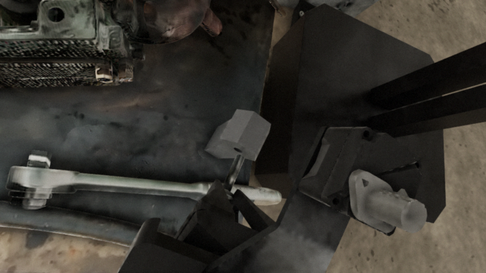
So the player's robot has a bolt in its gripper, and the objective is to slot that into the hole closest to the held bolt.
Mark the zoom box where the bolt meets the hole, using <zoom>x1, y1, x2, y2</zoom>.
<zoom>190, 110, 290, 210</zoom>
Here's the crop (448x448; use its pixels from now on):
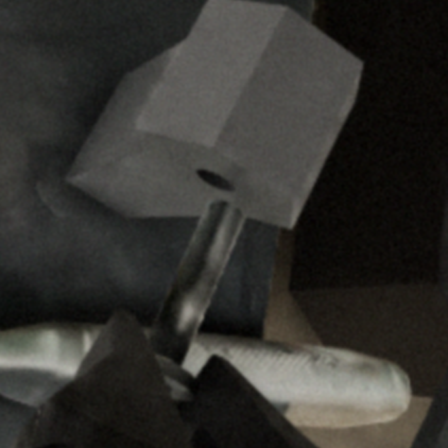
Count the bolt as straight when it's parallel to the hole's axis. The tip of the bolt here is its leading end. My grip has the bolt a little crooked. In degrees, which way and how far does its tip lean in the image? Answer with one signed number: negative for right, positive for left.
3°
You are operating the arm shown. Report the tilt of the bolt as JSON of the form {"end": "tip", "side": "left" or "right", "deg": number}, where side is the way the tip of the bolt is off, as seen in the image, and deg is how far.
{"end": "tip", "side": "left", "deg": 3}
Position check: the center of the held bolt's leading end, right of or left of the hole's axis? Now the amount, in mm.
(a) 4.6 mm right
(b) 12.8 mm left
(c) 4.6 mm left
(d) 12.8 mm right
a
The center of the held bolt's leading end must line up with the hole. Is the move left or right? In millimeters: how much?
left, 4.6 mm
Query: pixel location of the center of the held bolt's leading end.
[227, 208]
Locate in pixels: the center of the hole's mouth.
[215, 180]
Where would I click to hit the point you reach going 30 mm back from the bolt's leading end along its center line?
[166, 348]
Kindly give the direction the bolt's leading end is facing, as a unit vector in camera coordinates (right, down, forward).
[0.37, -0.82, 0.44]
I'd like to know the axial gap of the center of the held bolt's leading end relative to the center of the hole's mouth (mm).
4.0 mm
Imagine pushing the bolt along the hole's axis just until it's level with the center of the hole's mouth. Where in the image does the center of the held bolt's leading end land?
[236, 190]
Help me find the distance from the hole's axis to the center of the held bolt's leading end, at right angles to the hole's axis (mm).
4.6 mm
